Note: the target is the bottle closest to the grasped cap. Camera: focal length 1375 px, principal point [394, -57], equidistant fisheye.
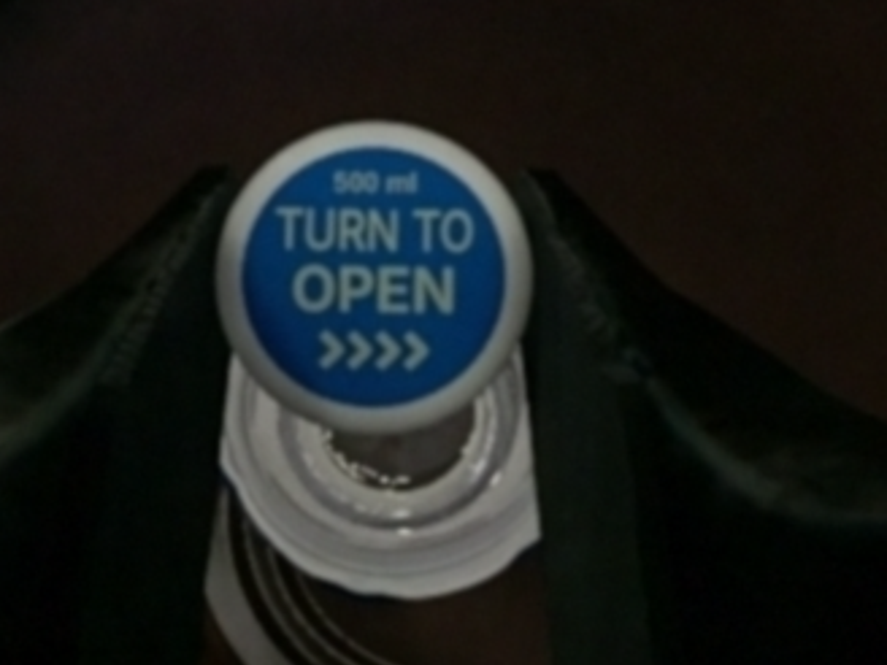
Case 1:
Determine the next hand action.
Move the grasped cap 1.4 mm right and 13.8 mm toward the bottom of the picture. Then push it straight on.

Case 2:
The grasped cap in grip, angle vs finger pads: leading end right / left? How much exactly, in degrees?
0 deg
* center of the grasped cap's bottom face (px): [376, 287]
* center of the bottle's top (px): [394, 417]
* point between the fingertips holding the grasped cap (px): [377, 158]
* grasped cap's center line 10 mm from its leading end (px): [374, 280]
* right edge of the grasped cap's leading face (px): [526, 286]
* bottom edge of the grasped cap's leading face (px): [376, 436]
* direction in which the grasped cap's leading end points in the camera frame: [0.01, 0.31, 0.95]
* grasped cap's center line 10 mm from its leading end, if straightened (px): [373, 278]
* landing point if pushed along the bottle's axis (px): [382, 305]
